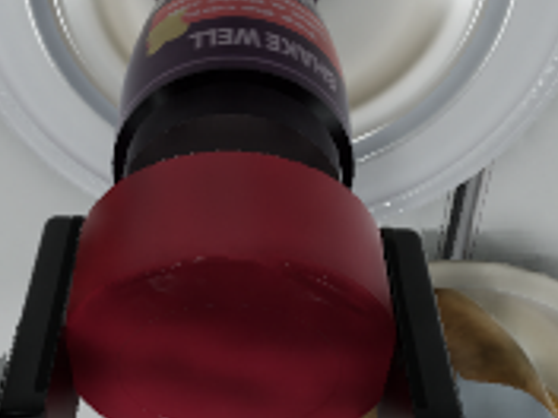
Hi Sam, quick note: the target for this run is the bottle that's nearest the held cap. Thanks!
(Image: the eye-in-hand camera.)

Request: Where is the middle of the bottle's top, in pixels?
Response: [231, 210]

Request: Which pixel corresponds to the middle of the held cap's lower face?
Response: [229, 259]

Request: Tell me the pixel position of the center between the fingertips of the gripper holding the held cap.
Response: [230, 249]

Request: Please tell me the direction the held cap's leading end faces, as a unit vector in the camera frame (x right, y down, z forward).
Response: [0.03, -0.63, 0.78]

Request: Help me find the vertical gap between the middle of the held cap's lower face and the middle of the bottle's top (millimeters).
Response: 19

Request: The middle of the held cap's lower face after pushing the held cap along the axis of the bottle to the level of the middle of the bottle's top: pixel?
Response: [230, 188]

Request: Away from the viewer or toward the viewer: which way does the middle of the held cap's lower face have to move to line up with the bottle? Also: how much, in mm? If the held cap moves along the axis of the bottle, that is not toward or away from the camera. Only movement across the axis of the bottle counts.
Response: 5 mm away

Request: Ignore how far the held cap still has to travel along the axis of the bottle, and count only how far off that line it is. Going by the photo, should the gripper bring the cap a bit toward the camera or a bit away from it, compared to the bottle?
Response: A bit away from the camera, 5 mm.

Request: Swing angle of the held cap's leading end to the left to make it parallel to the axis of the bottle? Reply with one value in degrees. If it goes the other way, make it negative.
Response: -1

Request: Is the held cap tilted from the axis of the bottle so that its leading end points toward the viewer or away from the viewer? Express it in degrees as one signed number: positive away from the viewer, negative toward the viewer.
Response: -9
